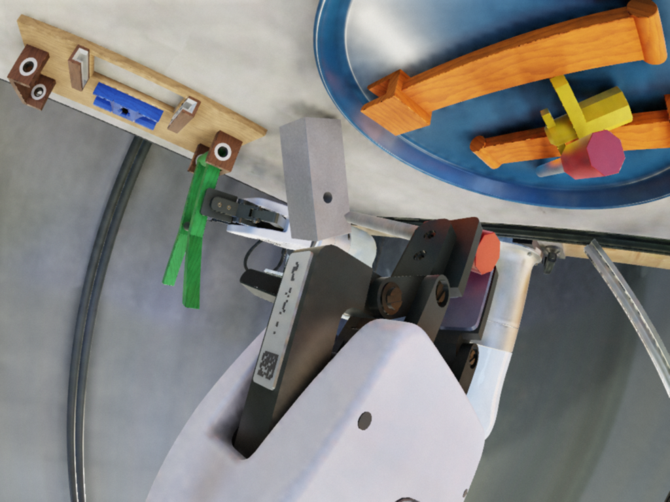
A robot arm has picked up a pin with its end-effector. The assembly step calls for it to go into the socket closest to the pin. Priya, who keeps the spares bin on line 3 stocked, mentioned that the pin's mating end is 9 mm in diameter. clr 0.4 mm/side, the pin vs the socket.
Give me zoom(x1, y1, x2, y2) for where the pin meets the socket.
zoom(300, 160, 400, 260)
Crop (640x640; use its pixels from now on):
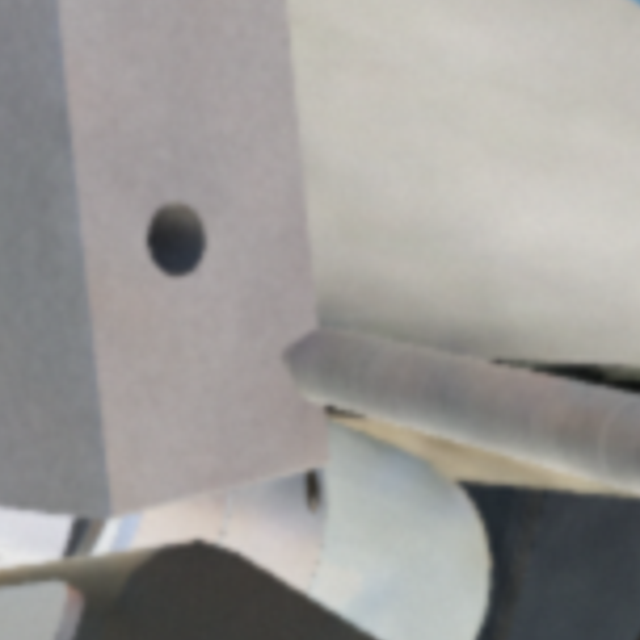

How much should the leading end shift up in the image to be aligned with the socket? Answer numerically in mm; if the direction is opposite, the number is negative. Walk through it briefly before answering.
Leading end at [293, 357], socket at [176, 239]
Gap along the axis ≈ 21.7 mm
Pushed straight in, it lands at [178, 354]
Its miss has a component of 115.2 px down in the image
Scale that way ≈ 7.65 px/mm
Offset = 115.2 / 7.65 = 15.1 mm
Answer: 15.1

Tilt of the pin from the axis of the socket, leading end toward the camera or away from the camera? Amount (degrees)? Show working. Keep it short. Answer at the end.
Leading end at [293, 357]
50 mm back along its center line: [521, 413]
If it were straight, that would be at [622, 369]
The difference has a component of 84.8 px toward the camera
At about 6.04 px/mm, that's 84.8 / 6.04 = 14.0 mm
Its tail end leans asin(14.0 / 50) = 16° that way, so its leading end points away from the camera
Answer: Away, 16°
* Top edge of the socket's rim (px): [176, 201]
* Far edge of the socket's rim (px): [205, 239]
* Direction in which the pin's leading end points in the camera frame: [-0.43, -0.21, 0.88]
